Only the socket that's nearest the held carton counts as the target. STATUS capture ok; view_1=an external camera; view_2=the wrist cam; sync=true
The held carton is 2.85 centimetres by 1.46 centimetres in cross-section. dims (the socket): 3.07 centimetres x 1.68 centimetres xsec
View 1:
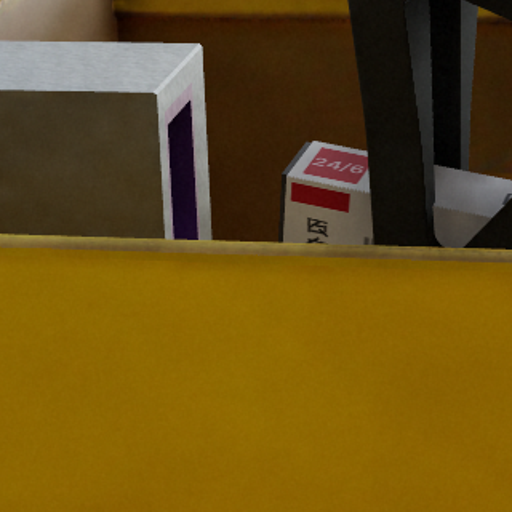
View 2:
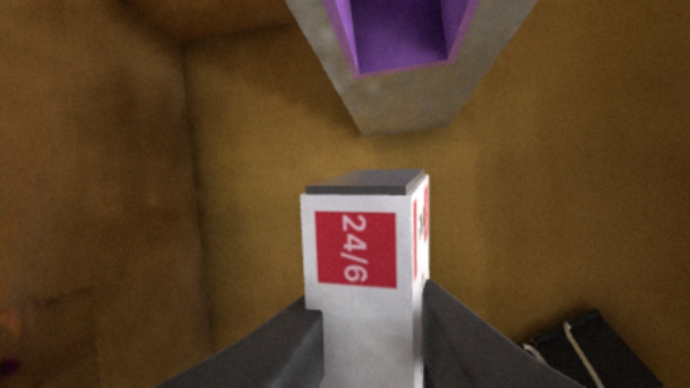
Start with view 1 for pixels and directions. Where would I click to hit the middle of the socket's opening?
(183, 195)
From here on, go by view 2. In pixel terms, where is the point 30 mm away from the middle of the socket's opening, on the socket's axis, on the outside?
(428, 231)
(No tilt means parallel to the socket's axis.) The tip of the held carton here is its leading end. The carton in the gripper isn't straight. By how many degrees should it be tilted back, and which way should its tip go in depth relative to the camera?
8.3°, tip away from the camera
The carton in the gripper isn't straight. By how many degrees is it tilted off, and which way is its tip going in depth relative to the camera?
8.3°, tip toward the camera
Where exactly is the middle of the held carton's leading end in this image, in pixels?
(376, 175)
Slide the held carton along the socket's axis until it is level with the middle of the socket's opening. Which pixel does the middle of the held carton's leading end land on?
(360, 49)
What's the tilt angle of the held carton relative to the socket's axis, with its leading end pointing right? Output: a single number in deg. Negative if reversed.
+6.2
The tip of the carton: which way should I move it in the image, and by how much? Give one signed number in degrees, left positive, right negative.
6.2°
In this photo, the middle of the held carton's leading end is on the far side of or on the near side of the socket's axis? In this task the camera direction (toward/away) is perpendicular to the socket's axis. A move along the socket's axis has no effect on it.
far side
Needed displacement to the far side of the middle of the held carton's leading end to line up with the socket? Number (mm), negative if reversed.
-3.5
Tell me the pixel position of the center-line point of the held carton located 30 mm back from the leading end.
(380, 350)
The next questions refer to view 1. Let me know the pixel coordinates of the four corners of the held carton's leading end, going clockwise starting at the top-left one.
(307, 138), (299, 281), (272, 320), (280, 174)
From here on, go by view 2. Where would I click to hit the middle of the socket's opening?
(403, 32)
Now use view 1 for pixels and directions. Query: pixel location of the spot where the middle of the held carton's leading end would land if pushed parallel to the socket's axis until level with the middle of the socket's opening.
(175, 226)
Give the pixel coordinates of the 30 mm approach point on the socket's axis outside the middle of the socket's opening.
(350, 199)
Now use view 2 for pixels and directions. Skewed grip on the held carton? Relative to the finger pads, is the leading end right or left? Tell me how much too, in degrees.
left, 0.1°
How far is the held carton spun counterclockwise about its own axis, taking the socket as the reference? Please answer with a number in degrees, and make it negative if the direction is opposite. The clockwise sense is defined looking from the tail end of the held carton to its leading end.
+8.8
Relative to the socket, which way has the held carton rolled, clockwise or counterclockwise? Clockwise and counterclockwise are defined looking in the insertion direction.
counterclockwise
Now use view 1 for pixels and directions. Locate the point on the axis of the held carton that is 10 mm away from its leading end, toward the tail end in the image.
(345, 240)
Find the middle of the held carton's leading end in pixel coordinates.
(290, 229)
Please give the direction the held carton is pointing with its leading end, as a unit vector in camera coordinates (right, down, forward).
[-0.94, -0.18, 0.29]
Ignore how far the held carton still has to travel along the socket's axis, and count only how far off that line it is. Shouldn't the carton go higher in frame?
Yes
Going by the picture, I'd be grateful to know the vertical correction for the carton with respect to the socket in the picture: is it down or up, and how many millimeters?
Up, 5.5 mm
